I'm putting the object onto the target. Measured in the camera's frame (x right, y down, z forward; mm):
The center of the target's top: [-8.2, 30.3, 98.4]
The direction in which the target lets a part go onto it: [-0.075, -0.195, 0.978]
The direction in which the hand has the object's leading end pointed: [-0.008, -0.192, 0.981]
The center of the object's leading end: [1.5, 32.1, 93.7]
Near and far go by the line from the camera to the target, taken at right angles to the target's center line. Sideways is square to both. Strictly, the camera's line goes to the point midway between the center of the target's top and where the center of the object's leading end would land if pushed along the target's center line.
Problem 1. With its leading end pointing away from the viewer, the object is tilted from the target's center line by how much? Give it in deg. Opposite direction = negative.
0
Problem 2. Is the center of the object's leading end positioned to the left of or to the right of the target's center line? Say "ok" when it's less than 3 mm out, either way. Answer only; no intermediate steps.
right
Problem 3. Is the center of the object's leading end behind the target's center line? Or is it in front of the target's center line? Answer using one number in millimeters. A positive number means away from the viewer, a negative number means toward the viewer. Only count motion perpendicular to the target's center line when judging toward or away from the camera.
1.4
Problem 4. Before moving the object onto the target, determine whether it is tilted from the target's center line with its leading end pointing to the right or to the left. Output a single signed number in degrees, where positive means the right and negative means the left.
4
